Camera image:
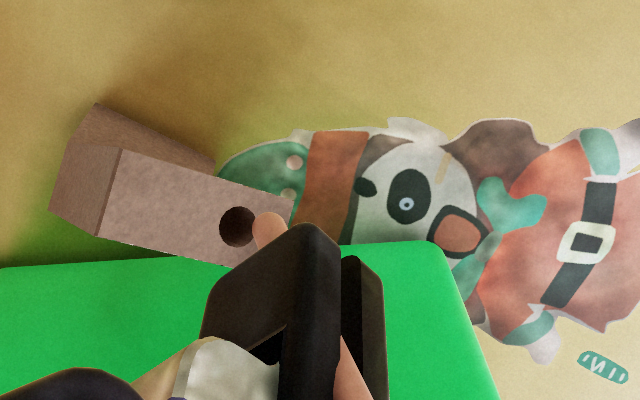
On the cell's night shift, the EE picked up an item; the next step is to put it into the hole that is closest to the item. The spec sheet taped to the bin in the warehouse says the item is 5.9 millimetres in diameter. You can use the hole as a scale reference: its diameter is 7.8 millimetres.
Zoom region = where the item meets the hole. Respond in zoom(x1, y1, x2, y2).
zoom(170, 150, 300, 280)
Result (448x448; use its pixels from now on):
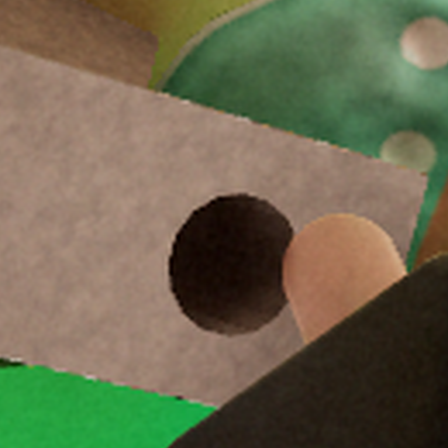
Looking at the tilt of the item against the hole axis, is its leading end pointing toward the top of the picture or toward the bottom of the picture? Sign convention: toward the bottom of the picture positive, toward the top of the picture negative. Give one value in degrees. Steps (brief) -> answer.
Leading end at (333, 254)
10 mm back along its center line: (370, 339)
If it were straight, that would be at (427, 279)
The difference has a component of 72.9 px toward the bottom of the picture
At about 20.97 px/mm, that's 72.9 / 20.97 = 3.5 mm
Its tail end leans asin(3.5 / 10) = 20° that way, so its leading end points toward the top of the picture
Answer: -20
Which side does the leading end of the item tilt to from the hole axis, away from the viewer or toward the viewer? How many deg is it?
away, 10 degrees
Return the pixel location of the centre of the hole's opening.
(235, 265)
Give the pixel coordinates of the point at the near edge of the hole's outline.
(170, 247)
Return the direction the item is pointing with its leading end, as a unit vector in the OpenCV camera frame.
[-0.25, -0.37, 0.89]
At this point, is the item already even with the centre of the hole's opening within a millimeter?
no
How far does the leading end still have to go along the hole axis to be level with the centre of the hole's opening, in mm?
10.9 mm
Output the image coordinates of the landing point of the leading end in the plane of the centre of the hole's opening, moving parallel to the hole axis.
(244, 231)
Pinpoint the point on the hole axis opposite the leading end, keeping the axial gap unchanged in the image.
(323, 291)
